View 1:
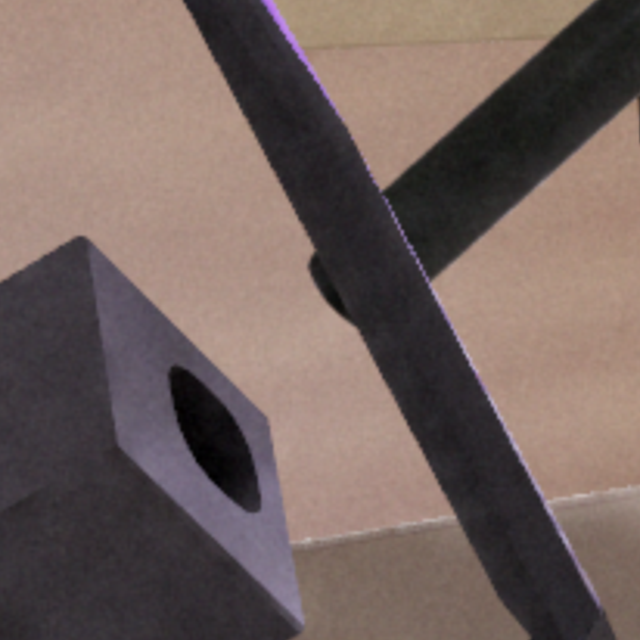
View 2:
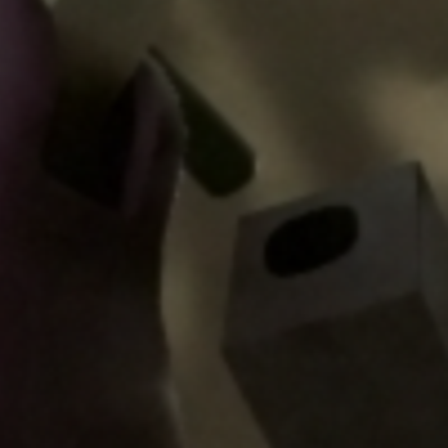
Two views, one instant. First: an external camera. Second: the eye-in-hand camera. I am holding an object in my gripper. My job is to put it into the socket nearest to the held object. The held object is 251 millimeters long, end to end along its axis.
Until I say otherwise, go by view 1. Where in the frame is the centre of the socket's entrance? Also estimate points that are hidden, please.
(215, 439)
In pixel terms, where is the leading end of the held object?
(333, 303)
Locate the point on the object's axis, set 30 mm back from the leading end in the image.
(601, 62)
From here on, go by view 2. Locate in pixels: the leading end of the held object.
(237, 179)
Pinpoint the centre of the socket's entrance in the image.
(311, 239)
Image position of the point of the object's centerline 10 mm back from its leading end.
(190, 129)
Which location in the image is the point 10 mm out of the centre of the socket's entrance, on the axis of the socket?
(284, 182)
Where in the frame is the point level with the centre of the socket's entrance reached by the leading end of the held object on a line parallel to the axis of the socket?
(277, 262)
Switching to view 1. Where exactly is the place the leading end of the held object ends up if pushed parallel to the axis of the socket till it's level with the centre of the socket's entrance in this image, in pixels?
(191, 385)
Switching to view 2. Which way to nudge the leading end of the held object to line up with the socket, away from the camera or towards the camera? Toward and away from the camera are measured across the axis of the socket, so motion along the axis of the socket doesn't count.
away
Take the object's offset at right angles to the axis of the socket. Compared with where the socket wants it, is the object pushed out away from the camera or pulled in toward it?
Pulled in
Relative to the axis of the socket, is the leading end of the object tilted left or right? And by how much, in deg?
right, 15°
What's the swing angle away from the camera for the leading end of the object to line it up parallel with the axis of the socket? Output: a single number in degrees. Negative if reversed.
+1
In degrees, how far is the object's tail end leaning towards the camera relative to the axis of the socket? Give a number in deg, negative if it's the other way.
-1
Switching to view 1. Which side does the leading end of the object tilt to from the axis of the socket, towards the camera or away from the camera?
towards
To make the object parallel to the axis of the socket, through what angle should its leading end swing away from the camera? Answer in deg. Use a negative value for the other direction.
+9
